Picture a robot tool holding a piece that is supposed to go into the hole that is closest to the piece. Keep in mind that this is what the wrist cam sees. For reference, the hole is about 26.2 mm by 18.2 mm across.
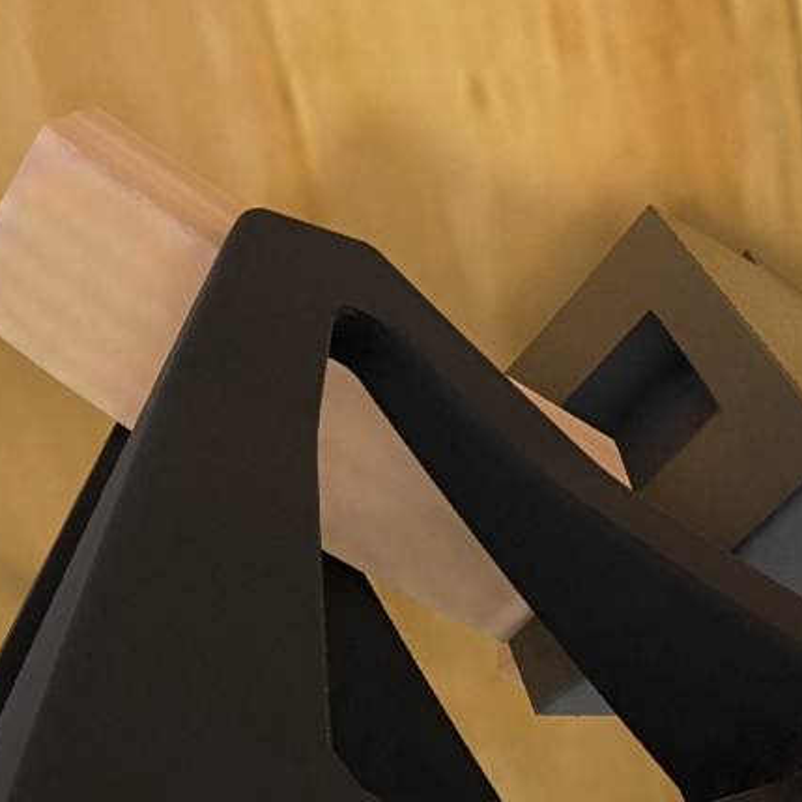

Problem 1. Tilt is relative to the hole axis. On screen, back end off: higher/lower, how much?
Higher, 14°

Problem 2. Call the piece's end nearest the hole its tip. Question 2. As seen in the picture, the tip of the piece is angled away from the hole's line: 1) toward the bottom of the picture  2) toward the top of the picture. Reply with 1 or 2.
1

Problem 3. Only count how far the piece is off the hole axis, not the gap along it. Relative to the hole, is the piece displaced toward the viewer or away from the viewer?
Toward the viewer

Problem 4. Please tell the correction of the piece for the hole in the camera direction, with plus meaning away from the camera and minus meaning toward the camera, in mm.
+7.0 mm

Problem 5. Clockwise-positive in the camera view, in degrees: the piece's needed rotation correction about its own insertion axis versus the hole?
8°

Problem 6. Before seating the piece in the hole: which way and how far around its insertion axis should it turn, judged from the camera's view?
clockwise 8°

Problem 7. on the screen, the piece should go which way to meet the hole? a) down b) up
b

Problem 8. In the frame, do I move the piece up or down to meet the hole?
up

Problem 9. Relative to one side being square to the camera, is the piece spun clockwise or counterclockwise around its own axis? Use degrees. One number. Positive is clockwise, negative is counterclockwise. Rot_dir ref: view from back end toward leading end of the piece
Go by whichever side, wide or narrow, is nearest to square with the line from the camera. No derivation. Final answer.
+26

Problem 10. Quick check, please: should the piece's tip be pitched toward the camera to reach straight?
No

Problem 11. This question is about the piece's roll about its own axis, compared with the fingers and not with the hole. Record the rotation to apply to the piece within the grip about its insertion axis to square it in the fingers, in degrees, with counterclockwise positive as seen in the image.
-13°
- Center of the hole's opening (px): (611, 431)
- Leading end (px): (563, 543)
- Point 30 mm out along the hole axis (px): (416, 365)

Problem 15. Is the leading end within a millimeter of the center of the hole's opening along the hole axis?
No
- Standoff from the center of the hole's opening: 9.8 mm
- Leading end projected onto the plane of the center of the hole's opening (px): (622, 553)
